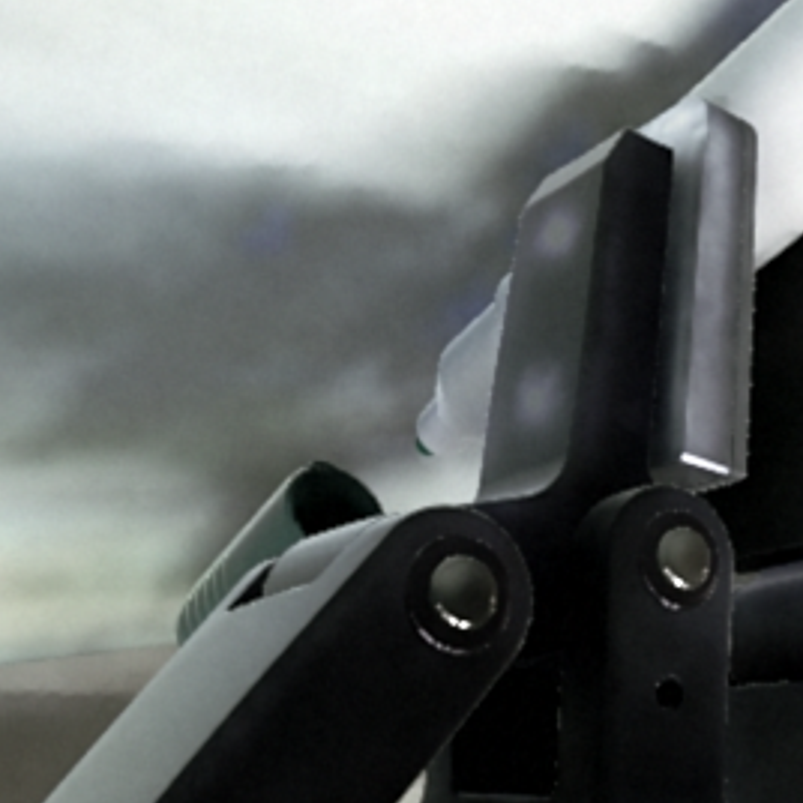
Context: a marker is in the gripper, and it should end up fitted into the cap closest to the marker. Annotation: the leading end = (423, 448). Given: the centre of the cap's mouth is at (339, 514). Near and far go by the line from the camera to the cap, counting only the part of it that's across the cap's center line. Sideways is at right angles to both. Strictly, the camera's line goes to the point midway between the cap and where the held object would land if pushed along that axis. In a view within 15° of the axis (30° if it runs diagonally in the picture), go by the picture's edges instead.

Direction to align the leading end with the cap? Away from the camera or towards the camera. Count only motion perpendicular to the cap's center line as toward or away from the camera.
towards
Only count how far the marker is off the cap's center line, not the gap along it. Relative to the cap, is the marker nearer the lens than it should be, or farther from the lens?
Farther
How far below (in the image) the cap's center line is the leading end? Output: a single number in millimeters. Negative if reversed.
2
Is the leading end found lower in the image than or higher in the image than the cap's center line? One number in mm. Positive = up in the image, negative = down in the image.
-2
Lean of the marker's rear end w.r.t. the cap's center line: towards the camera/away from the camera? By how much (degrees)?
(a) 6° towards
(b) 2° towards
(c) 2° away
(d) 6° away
a
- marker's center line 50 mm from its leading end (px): (662, 237)
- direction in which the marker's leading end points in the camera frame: [-0.64, 0.55, 0.53]
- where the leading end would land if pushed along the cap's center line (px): (357, 514)
